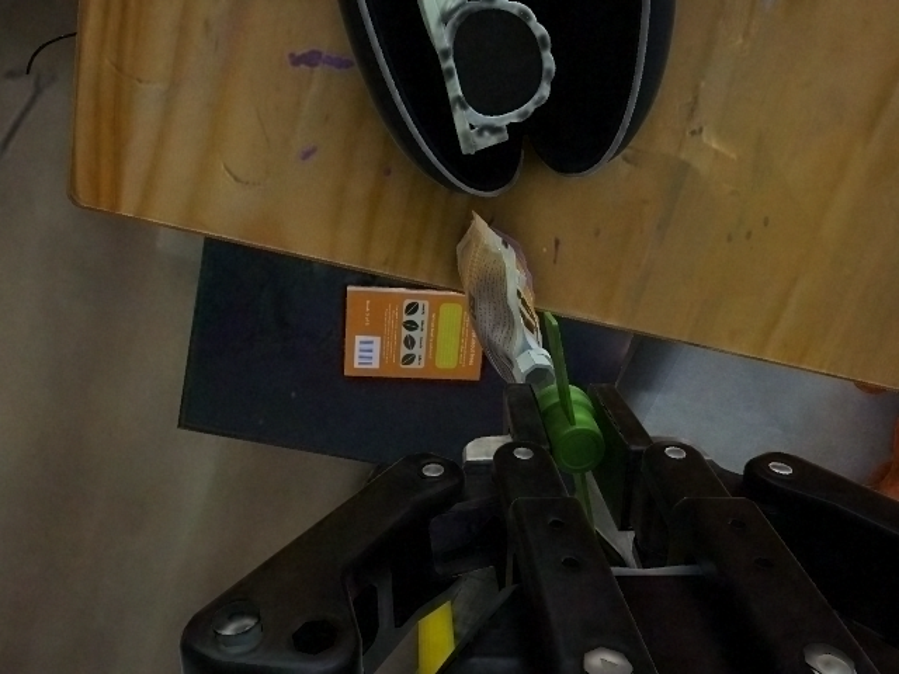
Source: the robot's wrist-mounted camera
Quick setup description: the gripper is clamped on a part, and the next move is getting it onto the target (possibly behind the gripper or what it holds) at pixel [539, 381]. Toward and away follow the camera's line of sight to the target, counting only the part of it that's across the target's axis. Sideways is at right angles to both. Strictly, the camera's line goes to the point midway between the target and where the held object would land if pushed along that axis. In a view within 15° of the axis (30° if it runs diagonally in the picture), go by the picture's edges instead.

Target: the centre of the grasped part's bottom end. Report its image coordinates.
[558, 414]

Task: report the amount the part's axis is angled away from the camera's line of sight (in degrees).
31 degrees

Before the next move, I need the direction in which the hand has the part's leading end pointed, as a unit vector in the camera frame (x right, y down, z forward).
[-0.10, -0.33, 0.94]

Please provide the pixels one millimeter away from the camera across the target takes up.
2.9

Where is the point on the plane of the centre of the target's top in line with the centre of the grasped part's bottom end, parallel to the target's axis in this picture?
[535, 374]

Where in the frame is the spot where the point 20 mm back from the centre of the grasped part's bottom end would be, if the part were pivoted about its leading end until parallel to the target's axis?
[579, 451]

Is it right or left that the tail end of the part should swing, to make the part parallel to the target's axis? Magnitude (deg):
0 degrees

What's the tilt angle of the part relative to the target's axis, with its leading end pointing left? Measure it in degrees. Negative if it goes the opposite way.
0

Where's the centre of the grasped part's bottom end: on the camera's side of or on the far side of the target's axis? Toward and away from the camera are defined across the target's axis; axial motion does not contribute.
Camera's side

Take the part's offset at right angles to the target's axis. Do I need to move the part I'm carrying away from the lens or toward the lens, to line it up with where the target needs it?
I need to move it away from the lens.

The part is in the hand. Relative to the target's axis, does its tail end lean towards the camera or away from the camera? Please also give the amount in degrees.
Away, 1 degree
